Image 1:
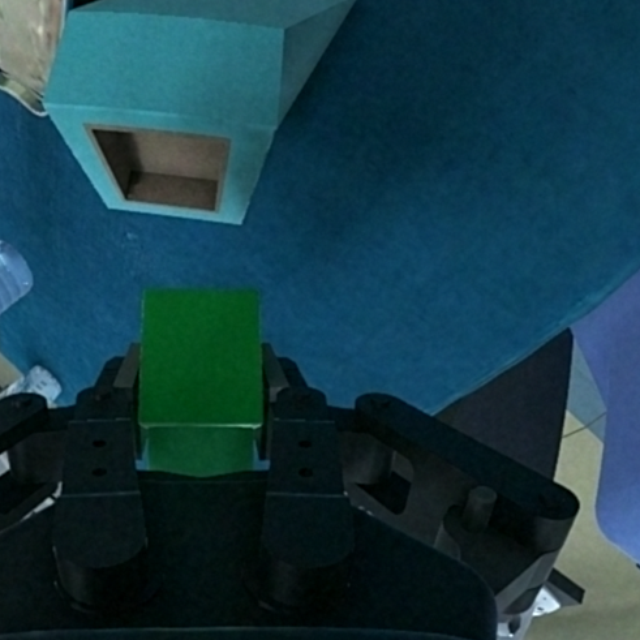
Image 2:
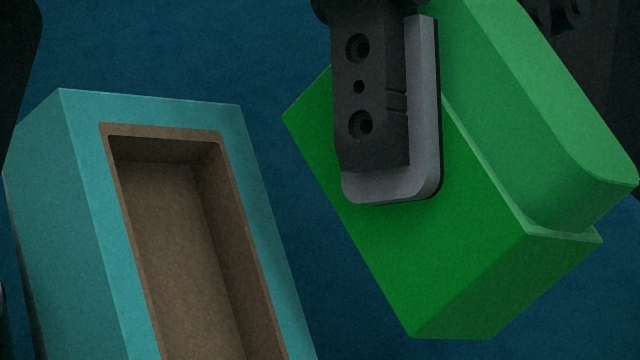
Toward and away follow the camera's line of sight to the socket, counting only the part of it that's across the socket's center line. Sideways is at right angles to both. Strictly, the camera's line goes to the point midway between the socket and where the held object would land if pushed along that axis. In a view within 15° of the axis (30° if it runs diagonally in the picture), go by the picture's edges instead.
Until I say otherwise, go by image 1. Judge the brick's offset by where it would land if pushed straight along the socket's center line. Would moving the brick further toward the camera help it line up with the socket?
Yes
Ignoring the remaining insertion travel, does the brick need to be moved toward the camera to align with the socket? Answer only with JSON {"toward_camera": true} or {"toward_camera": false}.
{"toward_camera": true}
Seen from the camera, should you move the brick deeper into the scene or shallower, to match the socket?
Shallower
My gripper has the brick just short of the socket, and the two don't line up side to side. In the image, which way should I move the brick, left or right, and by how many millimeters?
Left, 17.9 mm
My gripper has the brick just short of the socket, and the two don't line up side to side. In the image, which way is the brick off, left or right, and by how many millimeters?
Right, 17.9 mm
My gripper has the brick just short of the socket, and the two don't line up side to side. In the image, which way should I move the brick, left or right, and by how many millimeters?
Left, 17.9 mm
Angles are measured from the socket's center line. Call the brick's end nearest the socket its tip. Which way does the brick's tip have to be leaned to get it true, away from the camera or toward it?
Toward
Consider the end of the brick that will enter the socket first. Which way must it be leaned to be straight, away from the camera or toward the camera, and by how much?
Toward the camera, 14°
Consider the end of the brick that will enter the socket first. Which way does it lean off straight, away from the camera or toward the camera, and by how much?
Away from the camera, 14°
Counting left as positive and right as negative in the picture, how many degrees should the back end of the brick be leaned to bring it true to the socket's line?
6°
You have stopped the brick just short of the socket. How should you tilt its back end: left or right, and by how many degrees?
Left, 6°
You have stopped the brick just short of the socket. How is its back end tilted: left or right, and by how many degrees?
Right, 6°
